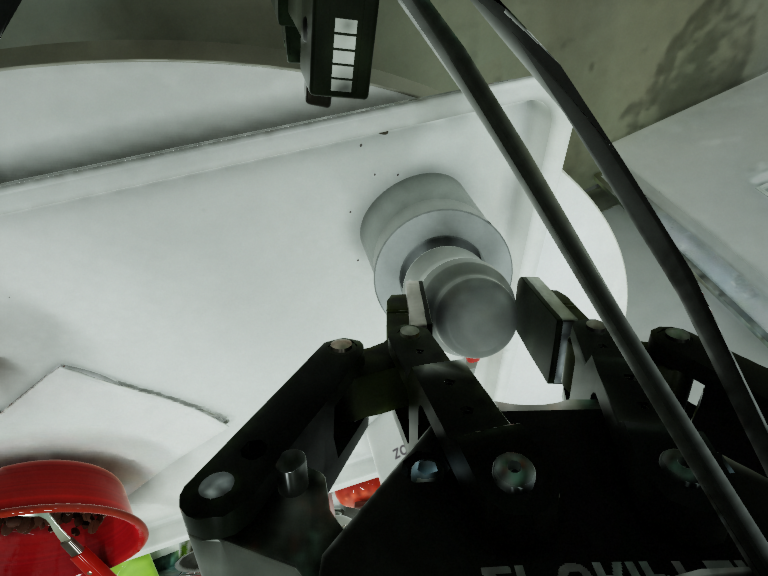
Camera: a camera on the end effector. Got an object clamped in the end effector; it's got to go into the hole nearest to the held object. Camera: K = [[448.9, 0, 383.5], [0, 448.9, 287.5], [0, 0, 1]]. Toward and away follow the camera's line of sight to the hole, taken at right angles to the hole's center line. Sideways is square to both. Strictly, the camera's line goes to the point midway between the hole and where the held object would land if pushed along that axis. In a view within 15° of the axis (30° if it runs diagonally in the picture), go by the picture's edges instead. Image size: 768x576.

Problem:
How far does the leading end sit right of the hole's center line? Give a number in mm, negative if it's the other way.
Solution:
-0.7

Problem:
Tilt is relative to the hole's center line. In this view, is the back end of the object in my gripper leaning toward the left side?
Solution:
No

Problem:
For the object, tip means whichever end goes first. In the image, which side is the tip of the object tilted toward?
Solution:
Left

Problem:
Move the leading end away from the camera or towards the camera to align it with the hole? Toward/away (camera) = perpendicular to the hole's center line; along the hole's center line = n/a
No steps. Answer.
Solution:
Away

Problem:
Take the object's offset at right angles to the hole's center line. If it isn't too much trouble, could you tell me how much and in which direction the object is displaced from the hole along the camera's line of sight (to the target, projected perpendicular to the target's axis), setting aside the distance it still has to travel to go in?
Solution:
3.8 mm toward the camera

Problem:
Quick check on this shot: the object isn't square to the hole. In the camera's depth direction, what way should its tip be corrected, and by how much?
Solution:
Toward the camera, 14°

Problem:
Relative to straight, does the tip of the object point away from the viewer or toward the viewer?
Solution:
away
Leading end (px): (447,290)
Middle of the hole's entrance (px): (443,278)
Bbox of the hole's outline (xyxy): [399, 235, 487, 317]
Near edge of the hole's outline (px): (427,239)
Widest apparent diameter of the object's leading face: 90 px
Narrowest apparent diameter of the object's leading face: 87 px
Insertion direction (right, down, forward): [-0.03, -0.38, 0.92]
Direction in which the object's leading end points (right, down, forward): [-0.02, -0.14, 0.99]
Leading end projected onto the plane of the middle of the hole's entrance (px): (439,272)
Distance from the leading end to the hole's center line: 3.9 mm
